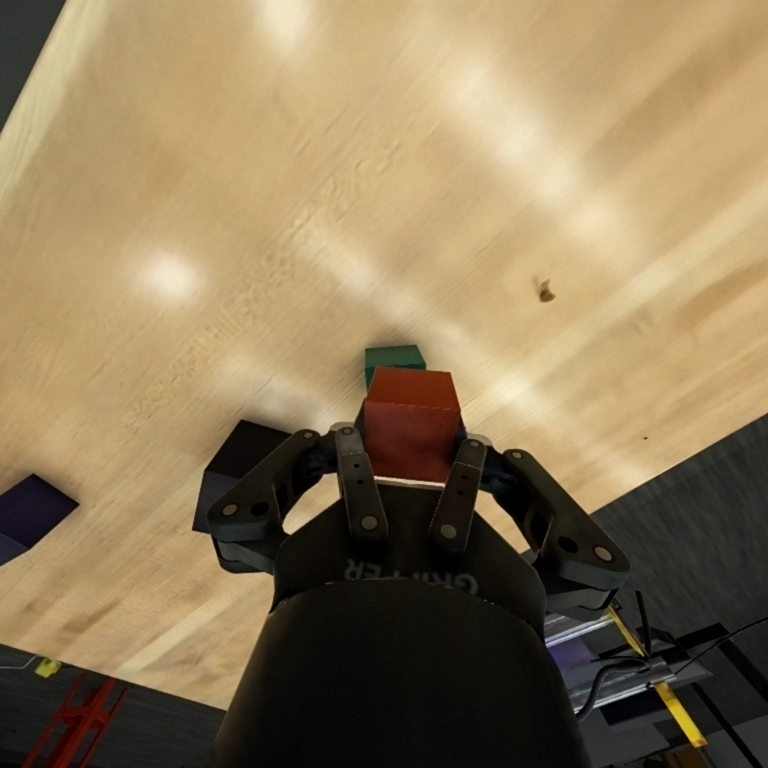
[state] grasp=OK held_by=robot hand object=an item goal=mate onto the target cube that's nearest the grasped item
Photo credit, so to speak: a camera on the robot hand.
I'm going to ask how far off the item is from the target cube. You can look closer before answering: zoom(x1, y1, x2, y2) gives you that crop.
zoom(310, 320, 480, 490)
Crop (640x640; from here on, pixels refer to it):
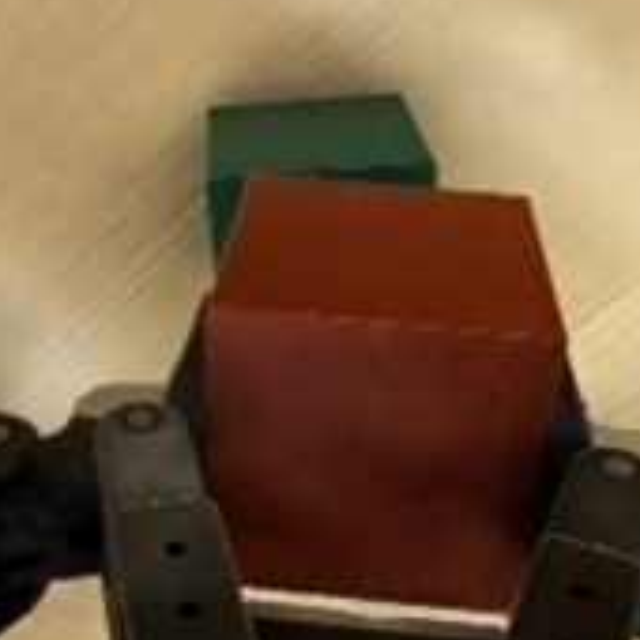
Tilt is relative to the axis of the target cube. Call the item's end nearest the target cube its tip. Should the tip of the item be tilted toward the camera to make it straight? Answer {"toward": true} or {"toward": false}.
{"toward": true}
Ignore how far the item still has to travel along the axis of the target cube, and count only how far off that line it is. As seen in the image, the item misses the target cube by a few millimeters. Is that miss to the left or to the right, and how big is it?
To the right, 7.8 mm
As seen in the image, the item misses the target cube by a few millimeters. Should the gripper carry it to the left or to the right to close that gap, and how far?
To the left, 7.8 mm
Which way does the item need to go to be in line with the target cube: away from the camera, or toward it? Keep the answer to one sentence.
It needs to go toward the camera.
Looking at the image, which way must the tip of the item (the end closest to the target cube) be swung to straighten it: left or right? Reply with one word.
left
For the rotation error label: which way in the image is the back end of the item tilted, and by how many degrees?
Left, 9°
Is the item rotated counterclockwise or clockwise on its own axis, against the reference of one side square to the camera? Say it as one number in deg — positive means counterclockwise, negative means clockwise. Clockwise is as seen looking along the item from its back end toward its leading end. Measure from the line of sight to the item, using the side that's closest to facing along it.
-3
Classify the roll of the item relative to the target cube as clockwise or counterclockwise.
Clockwise
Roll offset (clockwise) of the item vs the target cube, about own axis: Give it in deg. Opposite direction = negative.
6
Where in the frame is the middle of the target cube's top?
[326, 275]
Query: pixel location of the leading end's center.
[377, 307]
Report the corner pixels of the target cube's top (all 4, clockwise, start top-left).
[204, 179], [439, 161], [438, 363], [222, 380]
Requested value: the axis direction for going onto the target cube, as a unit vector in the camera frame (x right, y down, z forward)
[-0.06, -0.42, 0.90]
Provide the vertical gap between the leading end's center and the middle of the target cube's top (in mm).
13.1 mm
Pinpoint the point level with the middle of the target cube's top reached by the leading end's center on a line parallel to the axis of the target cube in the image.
[367, 275]
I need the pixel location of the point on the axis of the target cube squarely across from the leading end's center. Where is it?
[333, 307]
